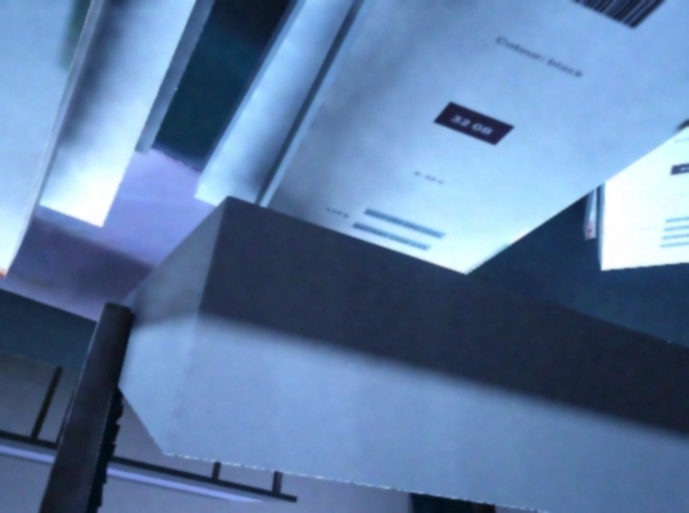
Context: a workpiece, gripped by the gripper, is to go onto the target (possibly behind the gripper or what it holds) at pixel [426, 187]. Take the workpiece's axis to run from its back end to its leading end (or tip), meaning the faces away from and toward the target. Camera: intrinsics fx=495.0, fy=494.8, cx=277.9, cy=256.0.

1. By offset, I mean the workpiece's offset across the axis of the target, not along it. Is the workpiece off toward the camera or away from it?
toward
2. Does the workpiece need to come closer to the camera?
No.
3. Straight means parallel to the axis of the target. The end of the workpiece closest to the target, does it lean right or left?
It leans right.
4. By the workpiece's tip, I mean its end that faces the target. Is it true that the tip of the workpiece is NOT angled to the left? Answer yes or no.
yes
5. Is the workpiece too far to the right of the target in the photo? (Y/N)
N
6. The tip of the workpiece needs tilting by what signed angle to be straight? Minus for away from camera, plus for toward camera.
-16°
